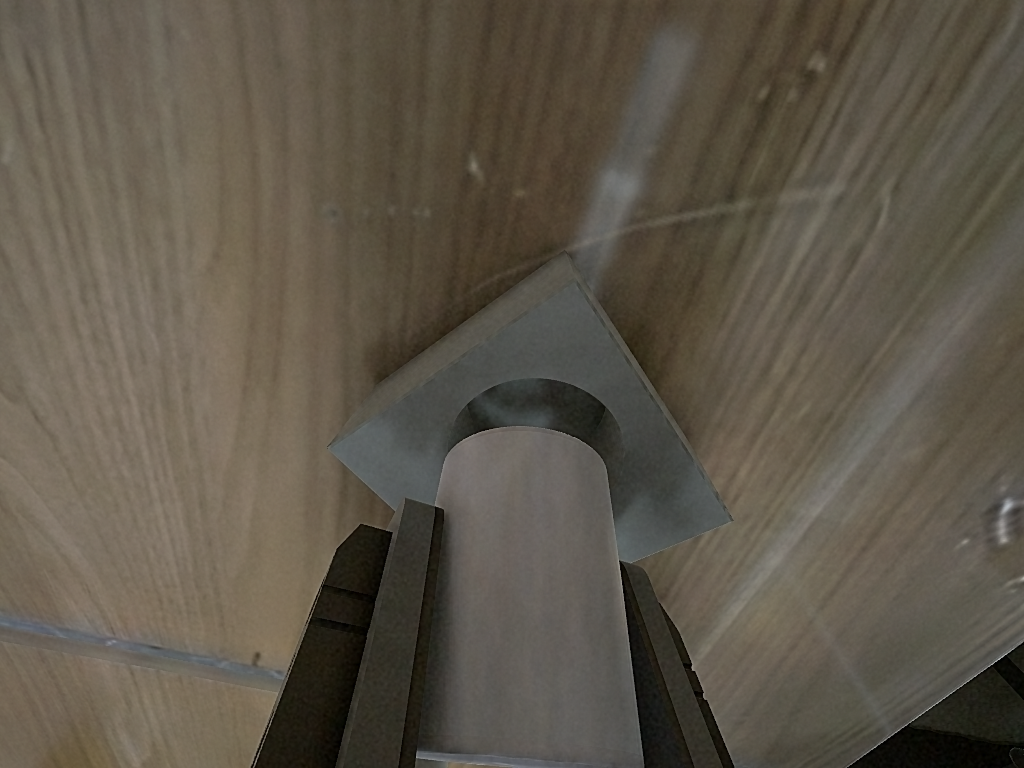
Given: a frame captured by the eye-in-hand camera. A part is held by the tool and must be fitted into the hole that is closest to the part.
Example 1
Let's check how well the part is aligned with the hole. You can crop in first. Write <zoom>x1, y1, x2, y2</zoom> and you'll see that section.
<zoom>120, 198, 690, 768</zoom>
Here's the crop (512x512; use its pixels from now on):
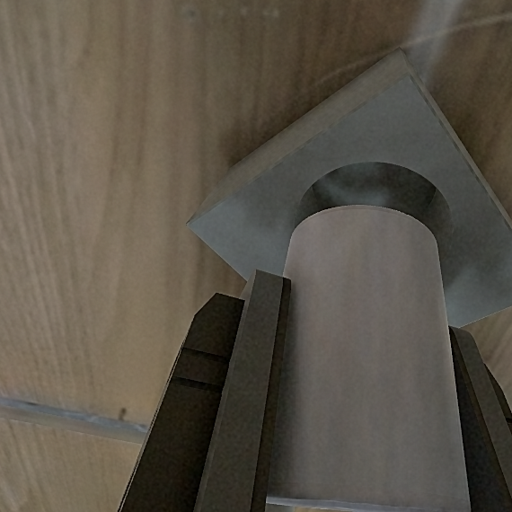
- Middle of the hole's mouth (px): (372, 232)
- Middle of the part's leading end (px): (363, 249)
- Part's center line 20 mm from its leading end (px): (359, 339)
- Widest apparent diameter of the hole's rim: 159 px
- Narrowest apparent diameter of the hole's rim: 128 px
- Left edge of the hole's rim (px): (294, 229)
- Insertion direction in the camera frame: [0.06, -0.45, 0.89]
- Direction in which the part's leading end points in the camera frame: [0.06, -0.71, 0.70]
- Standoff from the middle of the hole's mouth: 7.2 mm
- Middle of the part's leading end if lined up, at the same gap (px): (372, 251)
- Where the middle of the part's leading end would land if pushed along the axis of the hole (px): (364, 231)

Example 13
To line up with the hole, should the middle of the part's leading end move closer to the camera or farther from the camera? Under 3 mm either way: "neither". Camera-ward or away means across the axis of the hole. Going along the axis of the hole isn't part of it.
neither

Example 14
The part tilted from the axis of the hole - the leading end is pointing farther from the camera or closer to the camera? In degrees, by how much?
18 degrees closer

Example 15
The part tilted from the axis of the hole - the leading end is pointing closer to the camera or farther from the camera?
Closer
